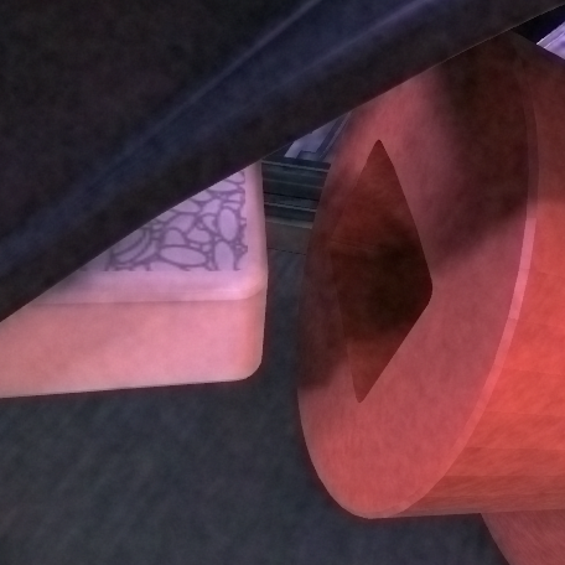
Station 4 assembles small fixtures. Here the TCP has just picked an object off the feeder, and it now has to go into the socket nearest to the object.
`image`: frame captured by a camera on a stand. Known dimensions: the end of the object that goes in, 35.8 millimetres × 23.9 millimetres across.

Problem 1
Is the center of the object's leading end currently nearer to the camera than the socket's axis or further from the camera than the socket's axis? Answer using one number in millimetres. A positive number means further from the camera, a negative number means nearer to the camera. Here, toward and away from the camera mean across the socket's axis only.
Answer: -0.7

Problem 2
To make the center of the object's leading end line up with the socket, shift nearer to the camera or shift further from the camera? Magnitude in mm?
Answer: 0.7 mm further

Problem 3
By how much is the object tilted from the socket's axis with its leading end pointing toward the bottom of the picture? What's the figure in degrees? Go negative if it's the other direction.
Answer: -12

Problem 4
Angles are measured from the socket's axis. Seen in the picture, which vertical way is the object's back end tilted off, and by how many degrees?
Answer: Down, 12°

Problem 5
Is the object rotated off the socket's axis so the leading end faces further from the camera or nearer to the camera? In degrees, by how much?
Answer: 7° nearer

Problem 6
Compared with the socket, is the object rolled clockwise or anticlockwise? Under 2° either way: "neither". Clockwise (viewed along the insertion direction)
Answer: Clockwise
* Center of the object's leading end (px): [260, 225]
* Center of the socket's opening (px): [369, 260]
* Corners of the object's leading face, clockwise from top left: [256, 70], [272, 282], [264, 378], [252, 191]
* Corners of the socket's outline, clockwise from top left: [380, 130], [439, 288], [357, 408], [328, 244]
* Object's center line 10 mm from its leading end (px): [178, 223]
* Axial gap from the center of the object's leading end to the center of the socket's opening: 16.9 mm
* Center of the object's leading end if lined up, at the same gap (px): [256, 236]
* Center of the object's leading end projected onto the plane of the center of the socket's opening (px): [373, 251]
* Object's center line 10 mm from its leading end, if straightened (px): [179, 206]
